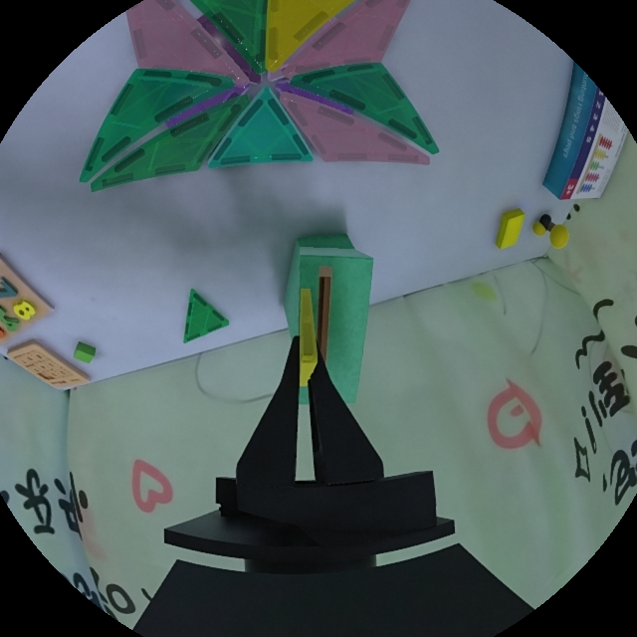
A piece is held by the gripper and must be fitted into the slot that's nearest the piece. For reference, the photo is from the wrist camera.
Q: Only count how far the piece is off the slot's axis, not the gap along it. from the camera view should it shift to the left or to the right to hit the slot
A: to the right
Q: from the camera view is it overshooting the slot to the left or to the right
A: to the left
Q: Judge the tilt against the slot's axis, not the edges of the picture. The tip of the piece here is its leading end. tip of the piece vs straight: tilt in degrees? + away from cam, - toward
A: -3.5°
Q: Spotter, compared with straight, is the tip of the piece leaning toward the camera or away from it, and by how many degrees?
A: Toward the camera, 3.5°
